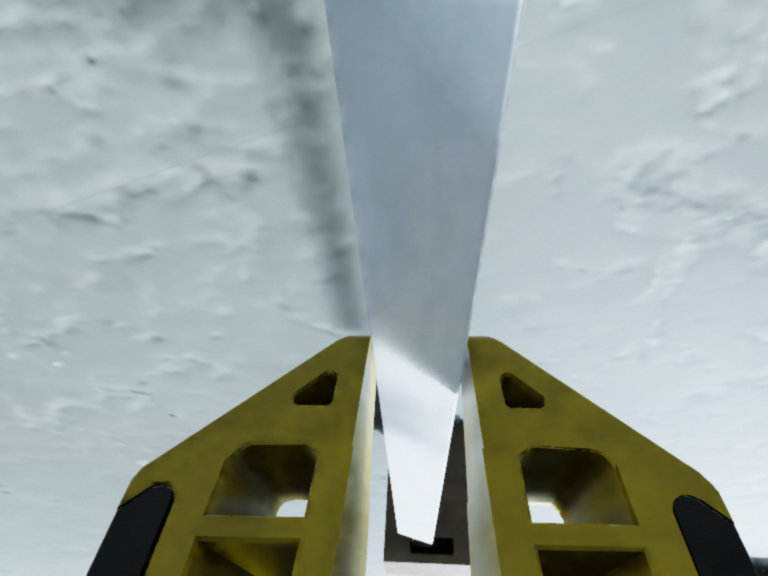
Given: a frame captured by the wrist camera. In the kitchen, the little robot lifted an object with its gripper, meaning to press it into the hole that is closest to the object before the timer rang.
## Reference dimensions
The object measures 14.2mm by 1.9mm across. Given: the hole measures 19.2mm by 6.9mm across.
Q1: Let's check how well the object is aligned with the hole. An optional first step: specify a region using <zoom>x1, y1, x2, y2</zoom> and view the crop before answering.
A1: <zoom>350, 456, 470, 576</zoom>
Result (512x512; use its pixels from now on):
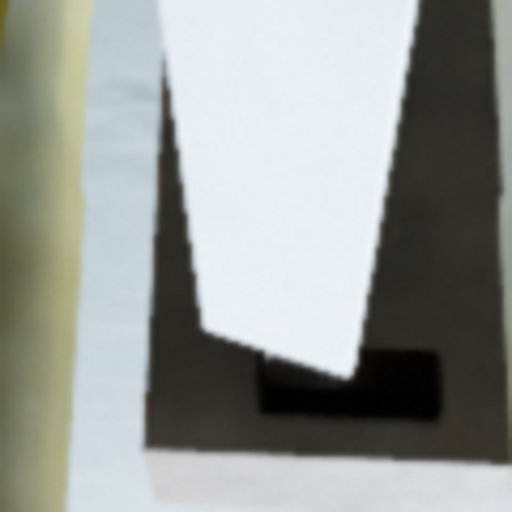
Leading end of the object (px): (278, 343)
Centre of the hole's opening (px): (348, 382)
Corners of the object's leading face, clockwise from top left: (207, 308), (357, 357), (351, 379), (201, 329)
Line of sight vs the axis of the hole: 15 deg
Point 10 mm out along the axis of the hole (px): (348, 355)
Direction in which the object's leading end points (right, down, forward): [0.04, 0.49, 0.87]
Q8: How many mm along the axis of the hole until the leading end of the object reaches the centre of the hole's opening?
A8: Unclear from nearly end-on: about 22 to 53 mm. A side view would settle it.
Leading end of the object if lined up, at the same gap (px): (346, 273)
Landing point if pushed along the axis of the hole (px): (288, 446)
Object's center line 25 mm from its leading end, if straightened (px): (271, 259)
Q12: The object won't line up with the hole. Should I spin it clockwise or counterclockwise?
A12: Spin it 15° counterclockwise.
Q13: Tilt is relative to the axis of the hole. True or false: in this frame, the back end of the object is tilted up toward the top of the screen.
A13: False
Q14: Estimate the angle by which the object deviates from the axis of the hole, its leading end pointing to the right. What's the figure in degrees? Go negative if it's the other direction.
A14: -1
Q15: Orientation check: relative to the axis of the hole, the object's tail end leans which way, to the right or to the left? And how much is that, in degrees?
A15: 1 deg right
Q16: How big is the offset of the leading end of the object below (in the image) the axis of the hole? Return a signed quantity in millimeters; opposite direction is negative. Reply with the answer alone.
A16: 6.1
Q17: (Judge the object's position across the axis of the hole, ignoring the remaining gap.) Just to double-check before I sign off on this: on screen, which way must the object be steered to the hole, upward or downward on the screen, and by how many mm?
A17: Upward, 6.1 mm
